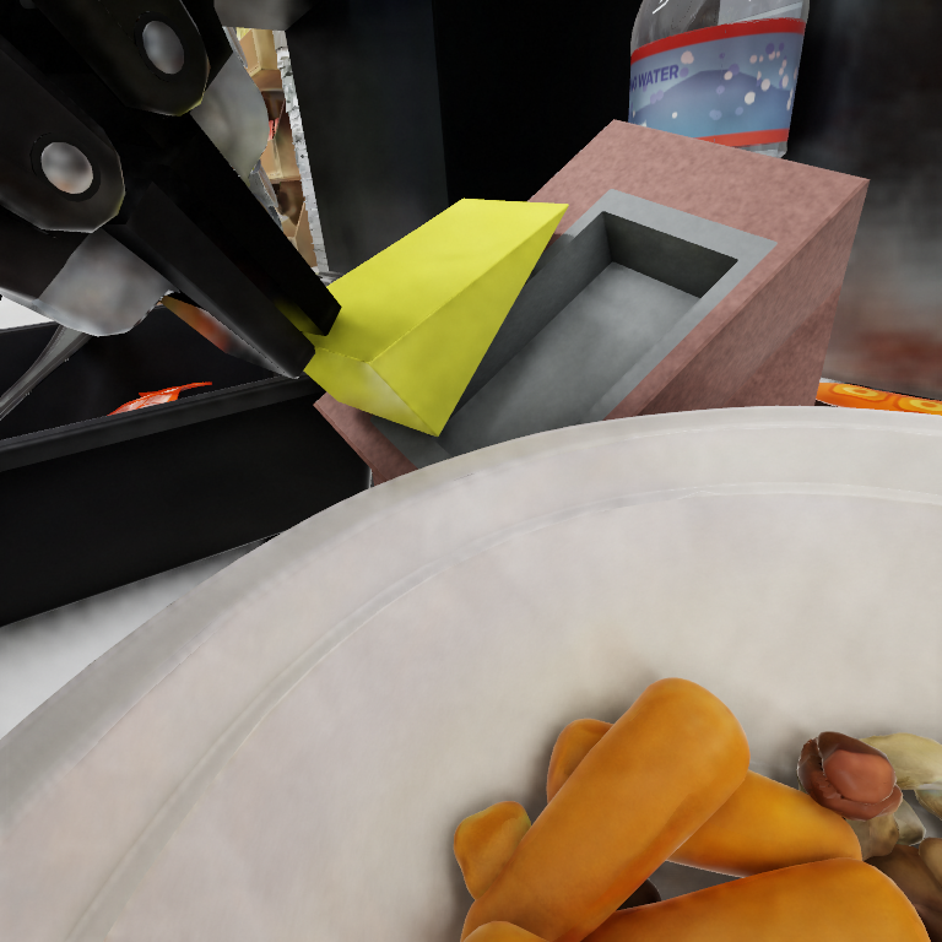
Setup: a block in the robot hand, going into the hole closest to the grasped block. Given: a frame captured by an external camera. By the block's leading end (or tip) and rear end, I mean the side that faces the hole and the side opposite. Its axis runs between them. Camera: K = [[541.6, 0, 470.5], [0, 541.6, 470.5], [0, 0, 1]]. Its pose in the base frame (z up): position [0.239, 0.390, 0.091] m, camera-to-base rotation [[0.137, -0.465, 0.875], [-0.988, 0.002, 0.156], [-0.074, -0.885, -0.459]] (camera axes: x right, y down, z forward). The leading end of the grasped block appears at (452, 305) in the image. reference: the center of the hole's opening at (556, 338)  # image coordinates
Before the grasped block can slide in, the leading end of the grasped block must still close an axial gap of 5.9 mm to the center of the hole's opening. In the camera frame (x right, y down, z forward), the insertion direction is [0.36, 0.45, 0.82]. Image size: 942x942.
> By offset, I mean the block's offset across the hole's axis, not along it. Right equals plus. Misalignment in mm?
-17.3 mm
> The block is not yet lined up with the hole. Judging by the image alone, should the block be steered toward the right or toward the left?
Toward the right
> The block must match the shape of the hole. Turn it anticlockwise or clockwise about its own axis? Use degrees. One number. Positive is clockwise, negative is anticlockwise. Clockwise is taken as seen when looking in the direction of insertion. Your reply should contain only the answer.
18
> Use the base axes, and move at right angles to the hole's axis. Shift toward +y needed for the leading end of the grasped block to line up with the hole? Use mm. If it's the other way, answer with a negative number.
-21.8
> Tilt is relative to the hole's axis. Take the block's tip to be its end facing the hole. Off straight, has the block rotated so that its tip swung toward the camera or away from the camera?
Away from the camera
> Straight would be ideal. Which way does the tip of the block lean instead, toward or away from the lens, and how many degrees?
Away from the lens, 3°
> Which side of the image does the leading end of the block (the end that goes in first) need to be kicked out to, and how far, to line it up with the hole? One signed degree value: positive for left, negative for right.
2°
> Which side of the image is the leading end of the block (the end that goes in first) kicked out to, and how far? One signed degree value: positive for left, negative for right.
-2°
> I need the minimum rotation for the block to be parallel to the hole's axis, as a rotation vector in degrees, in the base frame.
[1, 3, 0]
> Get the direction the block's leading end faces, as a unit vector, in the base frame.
[0.59, -0.25, -0.77]
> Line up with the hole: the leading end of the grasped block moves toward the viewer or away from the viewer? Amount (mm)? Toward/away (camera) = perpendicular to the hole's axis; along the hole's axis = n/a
toward, 17.6 mm
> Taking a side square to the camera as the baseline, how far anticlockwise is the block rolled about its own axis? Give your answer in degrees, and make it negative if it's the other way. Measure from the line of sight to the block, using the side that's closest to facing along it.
35
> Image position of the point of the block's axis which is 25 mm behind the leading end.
(397, 217)
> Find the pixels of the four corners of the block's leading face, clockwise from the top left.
(463, 199), (569, 206), (438, 438), (338, 402)
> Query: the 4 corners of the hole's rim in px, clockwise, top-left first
(397, 407), (602, 209), (739, 259), (499, 500)
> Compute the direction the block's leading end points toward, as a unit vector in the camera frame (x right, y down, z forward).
[0.38, 0.40, 0.83]
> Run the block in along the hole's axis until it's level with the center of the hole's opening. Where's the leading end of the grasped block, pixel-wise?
(462, 323)
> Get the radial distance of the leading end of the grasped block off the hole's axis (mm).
24.7 mm
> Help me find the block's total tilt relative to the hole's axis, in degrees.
3°
